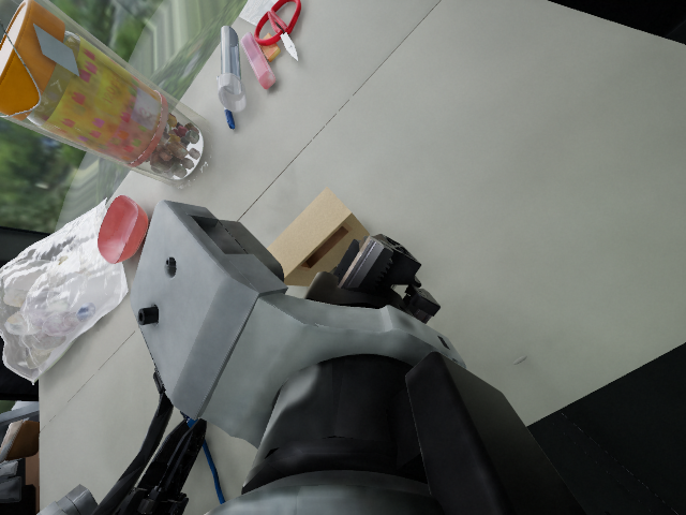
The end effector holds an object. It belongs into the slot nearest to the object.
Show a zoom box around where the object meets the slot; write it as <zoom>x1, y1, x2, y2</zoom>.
<zoom>220, 180, 390, 350</zoom>
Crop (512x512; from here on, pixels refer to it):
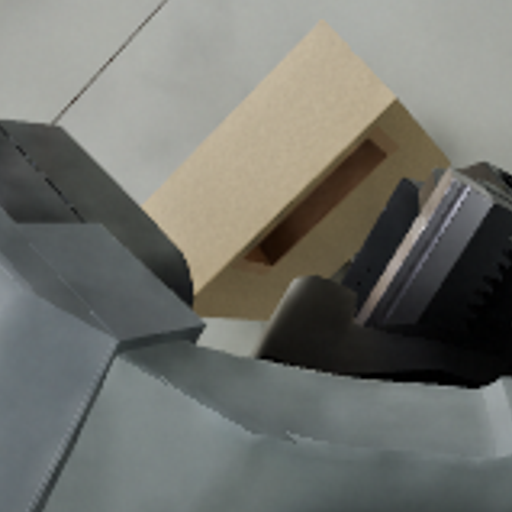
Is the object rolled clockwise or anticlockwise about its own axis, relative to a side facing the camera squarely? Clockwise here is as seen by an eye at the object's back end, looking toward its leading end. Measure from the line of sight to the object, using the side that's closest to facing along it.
anticlockwise
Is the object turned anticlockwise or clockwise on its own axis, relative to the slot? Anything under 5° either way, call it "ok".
anticlockwise
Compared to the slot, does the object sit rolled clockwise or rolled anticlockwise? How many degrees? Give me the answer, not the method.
12.9° anticlockwise
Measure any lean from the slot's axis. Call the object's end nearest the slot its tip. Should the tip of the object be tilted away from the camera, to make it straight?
No
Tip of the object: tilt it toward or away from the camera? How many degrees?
Toward, 5.1°
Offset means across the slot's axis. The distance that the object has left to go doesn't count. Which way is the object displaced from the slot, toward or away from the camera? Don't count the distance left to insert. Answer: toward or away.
toward
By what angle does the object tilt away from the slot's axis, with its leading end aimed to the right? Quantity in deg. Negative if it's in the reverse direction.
-11.3
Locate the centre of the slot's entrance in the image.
(317, 206)
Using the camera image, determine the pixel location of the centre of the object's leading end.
(367, 264)
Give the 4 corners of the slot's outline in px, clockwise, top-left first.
(242, 259), (367, 137), (388, 155), (272, 266)
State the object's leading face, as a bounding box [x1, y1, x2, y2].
[303, 176, 431, 346]
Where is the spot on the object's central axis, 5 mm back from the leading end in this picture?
(380, 274)
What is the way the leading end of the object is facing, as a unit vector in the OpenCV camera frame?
[-0.71, -0.56, 0.42]
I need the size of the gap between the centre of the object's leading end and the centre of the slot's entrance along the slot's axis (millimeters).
33.2
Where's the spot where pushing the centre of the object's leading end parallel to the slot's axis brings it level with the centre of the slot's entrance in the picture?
(303, 183)
